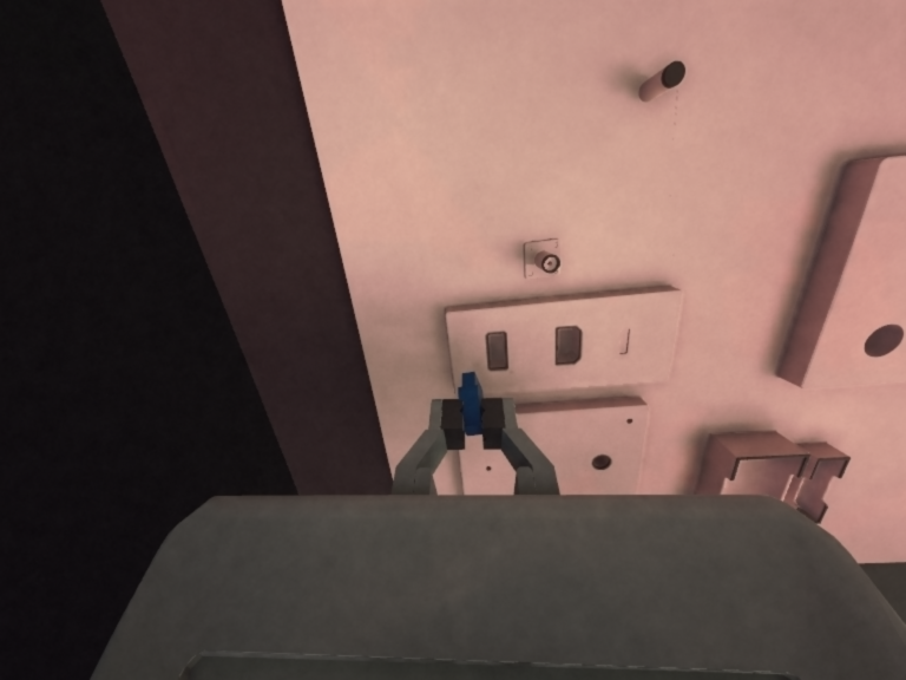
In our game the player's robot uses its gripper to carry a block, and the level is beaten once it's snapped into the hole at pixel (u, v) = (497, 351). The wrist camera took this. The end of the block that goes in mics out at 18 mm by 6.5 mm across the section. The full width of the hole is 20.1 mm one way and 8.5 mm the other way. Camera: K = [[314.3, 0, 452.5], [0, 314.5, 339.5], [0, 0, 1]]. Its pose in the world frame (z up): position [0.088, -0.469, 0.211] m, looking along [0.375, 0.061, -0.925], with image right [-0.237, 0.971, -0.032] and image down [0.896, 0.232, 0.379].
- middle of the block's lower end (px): (472, 382)
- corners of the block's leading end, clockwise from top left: (461, 373), (474, 371), (482, 390), (471, 392)
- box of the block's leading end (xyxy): [461, 371, 482, 392]
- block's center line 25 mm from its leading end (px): (474, 429)
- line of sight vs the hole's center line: 25°
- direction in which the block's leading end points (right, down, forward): [0.02, -0.75, 0.66]
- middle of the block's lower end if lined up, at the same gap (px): (500, 364)
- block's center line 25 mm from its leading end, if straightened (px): (474, 411)
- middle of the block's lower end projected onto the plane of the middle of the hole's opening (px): (472, 368)

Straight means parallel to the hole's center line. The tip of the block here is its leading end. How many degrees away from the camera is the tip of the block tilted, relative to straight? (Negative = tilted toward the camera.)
-26°

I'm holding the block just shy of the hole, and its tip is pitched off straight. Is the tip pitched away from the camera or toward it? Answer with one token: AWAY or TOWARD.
TOWARD

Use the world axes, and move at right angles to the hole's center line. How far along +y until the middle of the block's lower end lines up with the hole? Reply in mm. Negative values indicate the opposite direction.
10.4

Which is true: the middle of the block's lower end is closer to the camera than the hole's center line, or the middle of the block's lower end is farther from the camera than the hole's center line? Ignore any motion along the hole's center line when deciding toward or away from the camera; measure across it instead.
farther

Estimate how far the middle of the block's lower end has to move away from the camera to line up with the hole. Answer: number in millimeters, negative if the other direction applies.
-8.0

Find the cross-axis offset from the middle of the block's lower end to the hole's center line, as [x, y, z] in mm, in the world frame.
[-13.1, 10.4, 0.0]

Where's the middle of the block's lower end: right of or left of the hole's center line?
left

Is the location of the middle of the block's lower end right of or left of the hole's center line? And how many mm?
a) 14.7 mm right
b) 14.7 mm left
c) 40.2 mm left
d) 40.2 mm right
b

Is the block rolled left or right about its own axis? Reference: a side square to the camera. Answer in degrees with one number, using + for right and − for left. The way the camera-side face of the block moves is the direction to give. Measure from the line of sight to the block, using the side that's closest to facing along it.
-13

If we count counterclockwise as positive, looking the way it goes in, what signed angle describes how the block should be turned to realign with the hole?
-10°

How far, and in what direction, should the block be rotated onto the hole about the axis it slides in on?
10 degrees clockwise

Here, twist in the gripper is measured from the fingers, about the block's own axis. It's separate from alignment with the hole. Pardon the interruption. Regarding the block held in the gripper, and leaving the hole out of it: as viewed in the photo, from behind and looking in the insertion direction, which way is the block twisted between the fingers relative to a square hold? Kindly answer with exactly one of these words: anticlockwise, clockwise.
anticlockwise

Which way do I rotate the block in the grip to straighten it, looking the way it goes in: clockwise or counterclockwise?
clockwise
